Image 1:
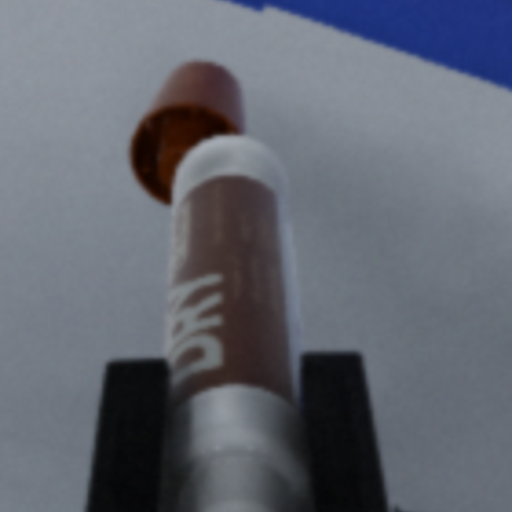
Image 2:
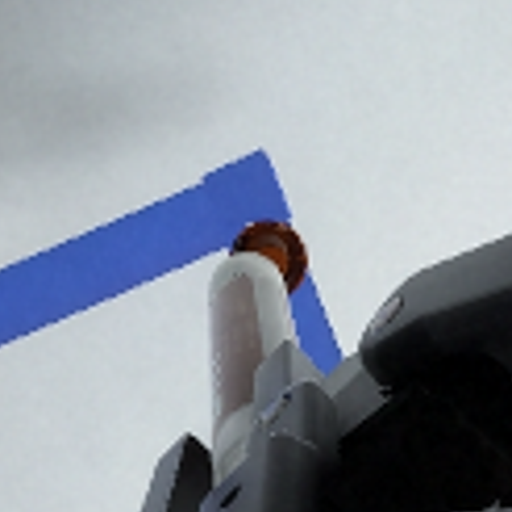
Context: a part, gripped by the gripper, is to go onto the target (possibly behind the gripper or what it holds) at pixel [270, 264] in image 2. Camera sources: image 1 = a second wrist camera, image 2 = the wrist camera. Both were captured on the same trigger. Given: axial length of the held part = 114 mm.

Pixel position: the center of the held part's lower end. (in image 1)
[230, 187]
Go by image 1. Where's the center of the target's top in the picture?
[184, 172]
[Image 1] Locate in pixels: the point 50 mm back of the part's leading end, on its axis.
[233, 330]
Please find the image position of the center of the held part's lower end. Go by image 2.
[246, 290]
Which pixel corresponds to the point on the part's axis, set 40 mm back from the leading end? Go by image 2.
[254, 355]
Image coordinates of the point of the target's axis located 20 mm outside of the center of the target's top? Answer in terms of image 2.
[275, 278]
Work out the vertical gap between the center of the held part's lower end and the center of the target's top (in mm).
5 mm
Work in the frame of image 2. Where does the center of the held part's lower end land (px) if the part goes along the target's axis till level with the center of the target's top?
[245, 286]
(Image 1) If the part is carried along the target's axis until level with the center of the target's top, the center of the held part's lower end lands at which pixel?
[232, 174]
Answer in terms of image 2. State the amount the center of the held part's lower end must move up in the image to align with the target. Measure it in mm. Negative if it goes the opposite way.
5
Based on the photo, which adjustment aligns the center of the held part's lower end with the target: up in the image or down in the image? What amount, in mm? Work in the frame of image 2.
up, 5 mm
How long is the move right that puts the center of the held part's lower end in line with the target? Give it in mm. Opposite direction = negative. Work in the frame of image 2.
6
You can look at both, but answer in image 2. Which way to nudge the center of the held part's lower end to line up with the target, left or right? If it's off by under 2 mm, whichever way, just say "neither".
right
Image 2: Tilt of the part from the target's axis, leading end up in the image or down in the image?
up
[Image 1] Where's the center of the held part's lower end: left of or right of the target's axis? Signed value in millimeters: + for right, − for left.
8
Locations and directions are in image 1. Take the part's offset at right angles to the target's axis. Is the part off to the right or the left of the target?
It's off to the right.
